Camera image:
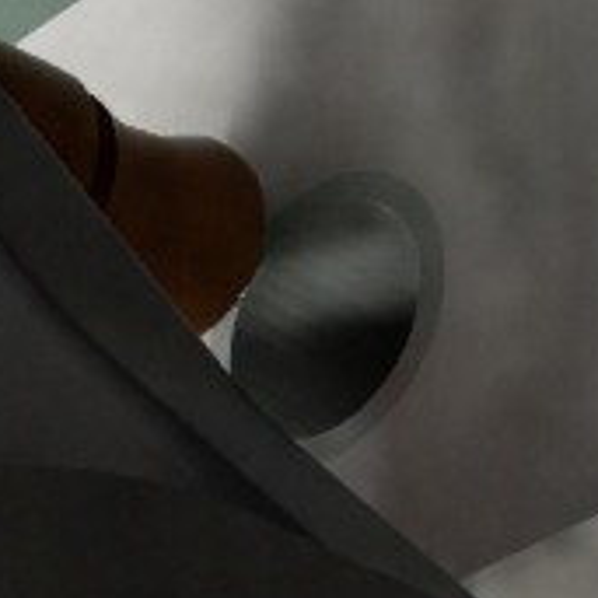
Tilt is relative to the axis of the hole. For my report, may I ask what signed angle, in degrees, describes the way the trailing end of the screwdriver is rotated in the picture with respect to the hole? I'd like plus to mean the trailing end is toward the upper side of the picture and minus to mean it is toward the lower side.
-4°
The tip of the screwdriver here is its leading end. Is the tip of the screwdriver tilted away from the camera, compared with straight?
Yes
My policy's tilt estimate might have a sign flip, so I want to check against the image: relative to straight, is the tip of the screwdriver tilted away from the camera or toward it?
The tip is tilted away from the camera.
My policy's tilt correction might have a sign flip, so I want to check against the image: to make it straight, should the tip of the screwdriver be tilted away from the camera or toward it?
The tip should be tilted toward the camera.
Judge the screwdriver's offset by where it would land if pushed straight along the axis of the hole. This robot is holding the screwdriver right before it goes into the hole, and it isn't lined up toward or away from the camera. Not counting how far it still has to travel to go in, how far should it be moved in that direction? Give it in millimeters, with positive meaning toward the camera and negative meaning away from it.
+5.2 mm
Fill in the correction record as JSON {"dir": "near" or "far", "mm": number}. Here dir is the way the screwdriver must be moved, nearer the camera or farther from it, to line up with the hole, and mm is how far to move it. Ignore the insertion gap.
{"dir": "near", "mm": 5.2}
